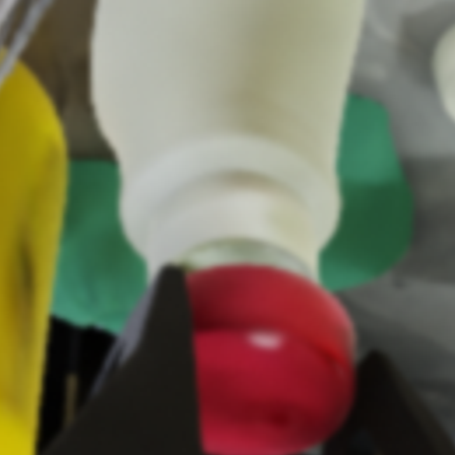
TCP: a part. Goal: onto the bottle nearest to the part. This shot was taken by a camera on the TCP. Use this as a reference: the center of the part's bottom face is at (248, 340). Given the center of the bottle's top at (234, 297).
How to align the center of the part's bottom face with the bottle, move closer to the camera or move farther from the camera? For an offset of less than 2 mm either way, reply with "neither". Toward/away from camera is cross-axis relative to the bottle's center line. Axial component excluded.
Farther

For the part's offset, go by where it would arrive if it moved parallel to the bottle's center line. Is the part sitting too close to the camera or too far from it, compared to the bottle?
Too close

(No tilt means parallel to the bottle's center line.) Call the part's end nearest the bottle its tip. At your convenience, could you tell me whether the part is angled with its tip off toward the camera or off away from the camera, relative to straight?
Away

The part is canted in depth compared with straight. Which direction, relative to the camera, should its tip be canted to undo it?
Toward the camera

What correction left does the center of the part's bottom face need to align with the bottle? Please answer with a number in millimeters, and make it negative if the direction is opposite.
2

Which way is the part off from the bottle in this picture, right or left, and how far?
Right, 2 mm

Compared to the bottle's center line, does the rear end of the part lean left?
Yes

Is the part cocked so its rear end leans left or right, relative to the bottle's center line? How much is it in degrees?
Left, 6°

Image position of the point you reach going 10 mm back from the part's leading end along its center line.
(245, 383)

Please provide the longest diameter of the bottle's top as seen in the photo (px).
171 px

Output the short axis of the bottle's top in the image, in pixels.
108 px

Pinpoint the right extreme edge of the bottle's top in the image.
(319, 292)

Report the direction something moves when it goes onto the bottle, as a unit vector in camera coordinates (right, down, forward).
[-0.06, -0.74, 0.67]

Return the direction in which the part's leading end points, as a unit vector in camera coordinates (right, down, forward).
[0.04, -0.67, 0.74]

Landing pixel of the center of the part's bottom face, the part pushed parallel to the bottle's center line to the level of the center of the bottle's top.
(244, 282)

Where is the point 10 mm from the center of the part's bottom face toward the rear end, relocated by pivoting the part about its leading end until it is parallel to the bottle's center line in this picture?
(250, 386)

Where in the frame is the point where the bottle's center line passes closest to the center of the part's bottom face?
(236, 354)
